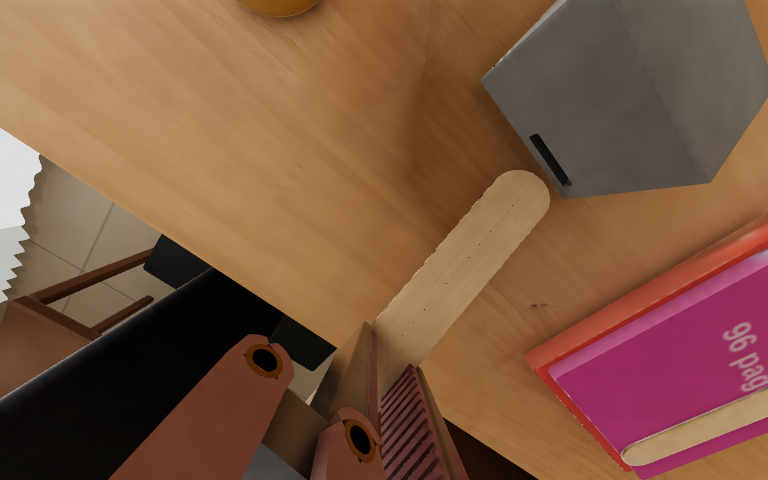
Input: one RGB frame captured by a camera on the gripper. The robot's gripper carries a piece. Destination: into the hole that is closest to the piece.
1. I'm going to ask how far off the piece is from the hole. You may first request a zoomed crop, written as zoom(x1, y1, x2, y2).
zoom(380, 30, 690, 340)
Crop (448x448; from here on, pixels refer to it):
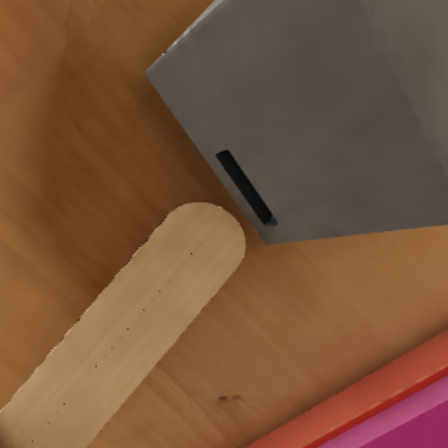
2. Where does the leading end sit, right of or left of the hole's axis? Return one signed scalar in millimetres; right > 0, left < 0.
-0.6
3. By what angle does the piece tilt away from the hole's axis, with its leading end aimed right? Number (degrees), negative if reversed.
1
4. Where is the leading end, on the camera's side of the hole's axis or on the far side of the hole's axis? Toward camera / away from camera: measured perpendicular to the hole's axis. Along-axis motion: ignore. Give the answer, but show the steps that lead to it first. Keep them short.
Leading end at (226, 212), hole at (247, 190)
Gap along the axis ≈ 3.4 mm
Pushed straight in, it lands at (232, 204)
Its miss has a component of 20.2 px away from the camera
Scale that way ≈ 2.66 px/mm
Offset = 20.2 / 2.66 = 7.6 mm
Answer: Far side
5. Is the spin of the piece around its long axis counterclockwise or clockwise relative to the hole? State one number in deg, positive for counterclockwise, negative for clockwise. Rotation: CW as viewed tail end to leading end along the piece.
22
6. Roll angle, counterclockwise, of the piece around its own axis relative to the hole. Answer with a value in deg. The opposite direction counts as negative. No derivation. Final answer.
22
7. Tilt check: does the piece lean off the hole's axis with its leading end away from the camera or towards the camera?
Towards
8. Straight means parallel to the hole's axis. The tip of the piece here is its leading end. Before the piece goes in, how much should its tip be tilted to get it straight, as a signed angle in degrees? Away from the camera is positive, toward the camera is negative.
+6°
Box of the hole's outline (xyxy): [214, 148, 279, 227]
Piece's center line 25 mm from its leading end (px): (175, 271)
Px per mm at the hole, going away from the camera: 2.9
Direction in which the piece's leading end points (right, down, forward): [0.66, -0.75, 0.04]
